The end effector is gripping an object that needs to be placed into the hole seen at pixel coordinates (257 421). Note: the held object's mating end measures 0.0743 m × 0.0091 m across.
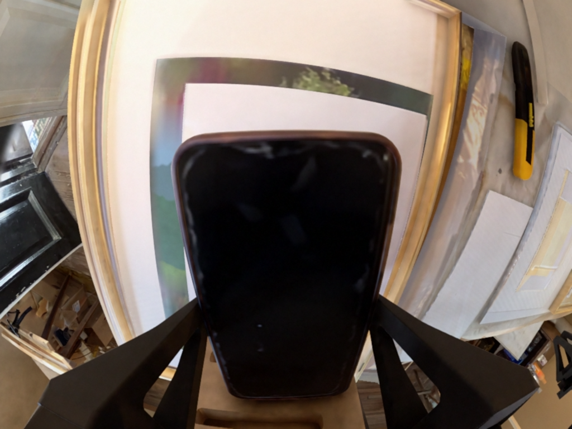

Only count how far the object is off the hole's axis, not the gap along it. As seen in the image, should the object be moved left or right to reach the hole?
Left
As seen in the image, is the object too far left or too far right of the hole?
Too far right
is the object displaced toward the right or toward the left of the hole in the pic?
toward the right
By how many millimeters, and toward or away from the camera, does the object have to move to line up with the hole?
16 mm toward the camera.
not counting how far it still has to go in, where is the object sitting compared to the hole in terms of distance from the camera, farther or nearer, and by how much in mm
farther, 16 mm
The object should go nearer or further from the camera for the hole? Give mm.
Nearer, 16 mm.
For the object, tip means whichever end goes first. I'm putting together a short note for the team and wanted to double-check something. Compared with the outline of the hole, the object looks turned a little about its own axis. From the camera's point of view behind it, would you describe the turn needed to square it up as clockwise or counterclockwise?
Clockwise
